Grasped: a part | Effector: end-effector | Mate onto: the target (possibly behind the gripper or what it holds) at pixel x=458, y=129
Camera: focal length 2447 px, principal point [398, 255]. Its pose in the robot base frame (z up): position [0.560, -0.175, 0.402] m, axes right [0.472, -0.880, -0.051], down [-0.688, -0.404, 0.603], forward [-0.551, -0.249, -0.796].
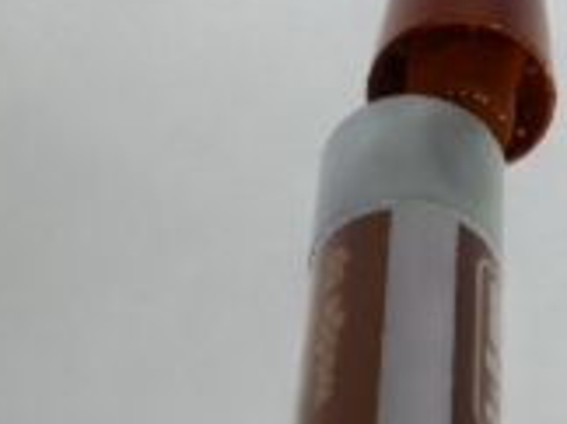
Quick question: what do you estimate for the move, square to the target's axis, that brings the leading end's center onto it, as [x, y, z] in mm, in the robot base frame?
[4.7, -2.2, 0.0]
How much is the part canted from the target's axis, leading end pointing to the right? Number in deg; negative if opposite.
-1
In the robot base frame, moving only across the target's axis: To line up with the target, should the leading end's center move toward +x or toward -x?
+x
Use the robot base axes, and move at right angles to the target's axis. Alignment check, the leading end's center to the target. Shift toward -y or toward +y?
-y
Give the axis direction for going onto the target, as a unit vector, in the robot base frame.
[0.00, 0.00, -1.00]
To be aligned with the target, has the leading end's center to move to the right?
yes
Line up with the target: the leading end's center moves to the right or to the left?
right
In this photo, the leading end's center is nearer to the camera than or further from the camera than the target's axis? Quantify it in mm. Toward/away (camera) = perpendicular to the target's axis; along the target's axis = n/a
further, 3.3 mm
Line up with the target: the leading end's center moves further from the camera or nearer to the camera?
nearer
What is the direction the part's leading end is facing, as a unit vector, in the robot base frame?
[0.00, 0.01, -1.00]
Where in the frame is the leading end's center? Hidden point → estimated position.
[412, 171]
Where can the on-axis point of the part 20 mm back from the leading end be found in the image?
[404, 305]
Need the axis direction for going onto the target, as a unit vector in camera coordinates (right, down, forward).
[0.05, -0.60, 0.80]
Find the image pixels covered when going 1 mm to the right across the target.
10.7
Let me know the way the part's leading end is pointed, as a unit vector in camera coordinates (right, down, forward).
[0.04, -0.61, 0.79]
